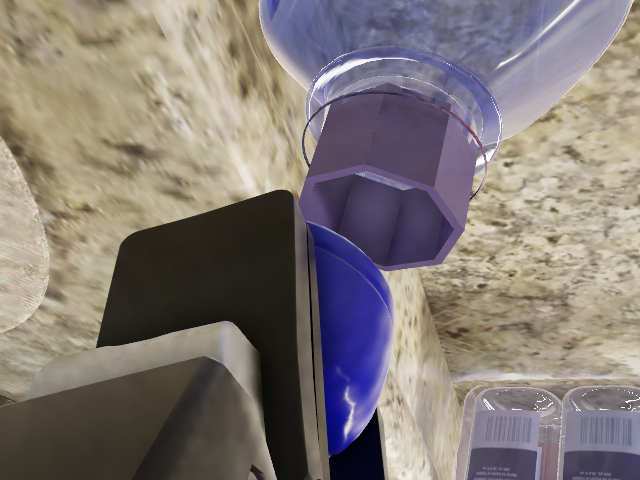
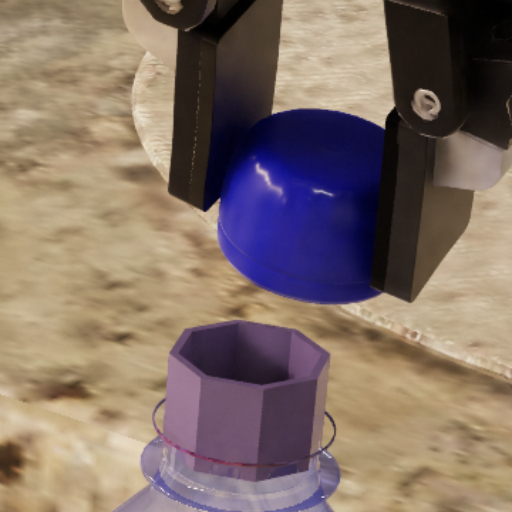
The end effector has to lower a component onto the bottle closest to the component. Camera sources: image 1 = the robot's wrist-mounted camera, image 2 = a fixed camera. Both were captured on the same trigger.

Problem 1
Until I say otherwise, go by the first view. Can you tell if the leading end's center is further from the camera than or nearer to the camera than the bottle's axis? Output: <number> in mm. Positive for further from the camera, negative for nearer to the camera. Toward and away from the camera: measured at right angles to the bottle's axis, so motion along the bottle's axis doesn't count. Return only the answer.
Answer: 0
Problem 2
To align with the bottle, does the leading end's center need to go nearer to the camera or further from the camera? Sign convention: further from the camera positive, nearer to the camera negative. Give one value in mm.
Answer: 0
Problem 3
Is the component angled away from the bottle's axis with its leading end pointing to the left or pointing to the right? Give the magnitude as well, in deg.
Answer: left, 0.7 degrees
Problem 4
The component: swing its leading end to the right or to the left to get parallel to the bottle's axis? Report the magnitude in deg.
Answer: right, 0.7 degrees
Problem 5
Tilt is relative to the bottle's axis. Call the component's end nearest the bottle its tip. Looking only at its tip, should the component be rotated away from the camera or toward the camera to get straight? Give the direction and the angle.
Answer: Toward the camera, 10.3°
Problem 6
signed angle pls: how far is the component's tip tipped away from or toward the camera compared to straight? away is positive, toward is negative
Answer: +10.3°
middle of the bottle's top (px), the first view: (376, 222)
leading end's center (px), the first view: (286, 289)
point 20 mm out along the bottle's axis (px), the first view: (347, 336)
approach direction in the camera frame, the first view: [0.24, -0.80, 0.55]
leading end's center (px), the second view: (309, 254)
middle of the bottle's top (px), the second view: (250, 353)
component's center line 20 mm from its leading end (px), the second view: (332, 149)
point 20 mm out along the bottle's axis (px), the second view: (260, 240)
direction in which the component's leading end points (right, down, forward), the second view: [-0.17, 0.82, 0.54]
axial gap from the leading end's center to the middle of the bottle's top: 16 mm
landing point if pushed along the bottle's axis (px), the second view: (301, 343)
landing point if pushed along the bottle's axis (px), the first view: (314, 202)
